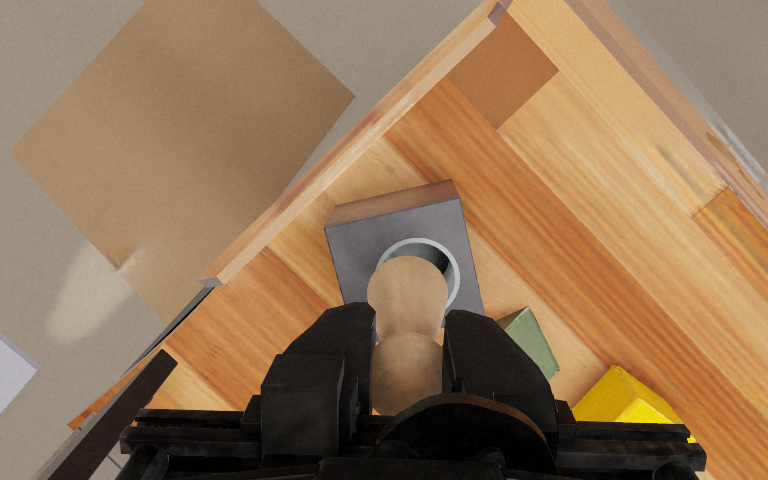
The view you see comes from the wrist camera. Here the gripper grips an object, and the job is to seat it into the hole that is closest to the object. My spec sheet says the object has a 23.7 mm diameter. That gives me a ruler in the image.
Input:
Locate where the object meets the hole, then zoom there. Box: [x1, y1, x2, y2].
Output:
[250, 140, 550, 440]
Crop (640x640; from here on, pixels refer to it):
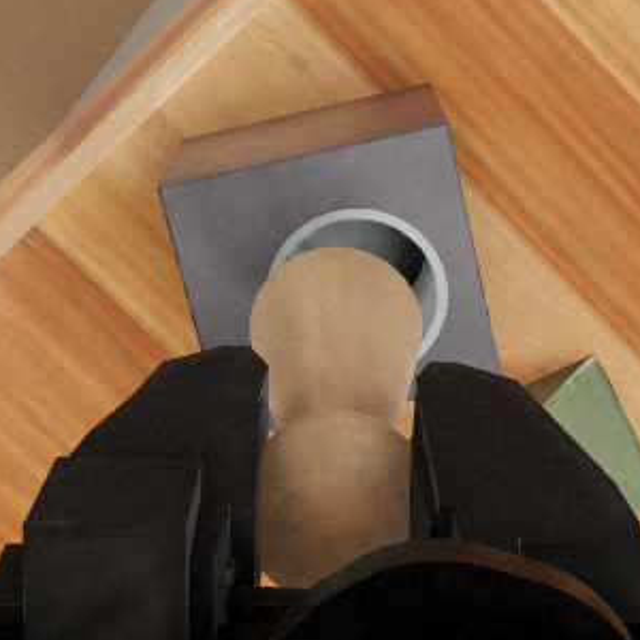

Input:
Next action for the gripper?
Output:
Swing the object's rear end 3 degrees toward the viewer, pivoting on its leading end. Shift the object 3.2 mm to the right and 2.4 mm away from the viewer. Then slide it straight in.

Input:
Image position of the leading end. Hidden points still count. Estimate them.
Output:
(335,328)

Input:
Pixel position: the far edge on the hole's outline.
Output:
(359,373)

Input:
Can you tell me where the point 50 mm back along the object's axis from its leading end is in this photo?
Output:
(337,503)

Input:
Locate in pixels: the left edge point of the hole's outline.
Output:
(275,300)

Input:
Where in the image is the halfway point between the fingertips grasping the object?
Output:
(337,449)

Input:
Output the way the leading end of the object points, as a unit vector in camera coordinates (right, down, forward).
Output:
[0.03, -0.29, 0.96]

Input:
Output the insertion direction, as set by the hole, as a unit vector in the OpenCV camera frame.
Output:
[0.03, -0.24, 0.97]

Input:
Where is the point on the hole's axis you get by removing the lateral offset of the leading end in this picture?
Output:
(359,343)

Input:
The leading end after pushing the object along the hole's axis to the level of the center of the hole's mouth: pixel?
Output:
(335,282)

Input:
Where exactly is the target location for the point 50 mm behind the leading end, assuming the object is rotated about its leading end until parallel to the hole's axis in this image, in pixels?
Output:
(338,481)

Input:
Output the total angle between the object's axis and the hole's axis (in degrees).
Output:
3 degrees
